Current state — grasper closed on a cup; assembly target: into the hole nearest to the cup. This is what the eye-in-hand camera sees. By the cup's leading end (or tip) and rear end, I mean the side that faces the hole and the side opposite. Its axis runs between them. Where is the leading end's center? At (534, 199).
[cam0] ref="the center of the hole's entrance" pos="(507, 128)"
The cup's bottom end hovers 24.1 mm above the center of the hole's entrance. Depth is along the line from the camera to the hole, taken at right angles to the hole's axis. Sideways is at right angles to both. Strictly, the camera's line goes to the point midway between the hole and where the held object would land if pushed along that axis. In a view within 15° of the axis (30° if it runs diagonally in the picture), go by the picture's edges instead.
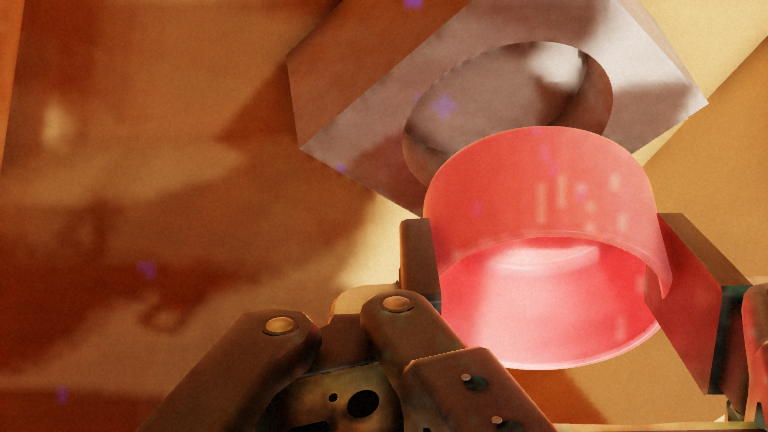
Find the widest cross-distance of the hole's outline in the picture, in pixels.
220

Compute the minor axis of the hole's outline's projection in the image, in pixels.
145

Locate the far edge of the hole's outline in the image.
(531, 189)

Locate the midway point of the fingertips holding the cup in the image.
(536, 251)

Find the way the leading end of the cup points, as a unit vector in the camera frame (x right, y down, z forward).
[0.06, -0.76, 0.64]

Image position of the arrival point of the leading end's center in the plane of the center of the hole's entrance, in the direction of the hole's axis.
(507, 129)

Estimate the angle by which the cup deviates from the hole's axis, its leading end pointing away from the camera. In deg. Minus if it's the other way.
6

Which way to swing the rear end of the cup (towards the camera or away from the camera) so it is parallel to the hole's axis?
Away

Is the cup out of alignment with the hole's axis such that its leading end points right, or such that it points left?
Right

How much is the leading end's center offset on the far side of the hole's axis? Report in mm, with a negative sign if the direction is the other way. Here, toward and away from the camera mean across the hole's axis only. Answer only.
0.1
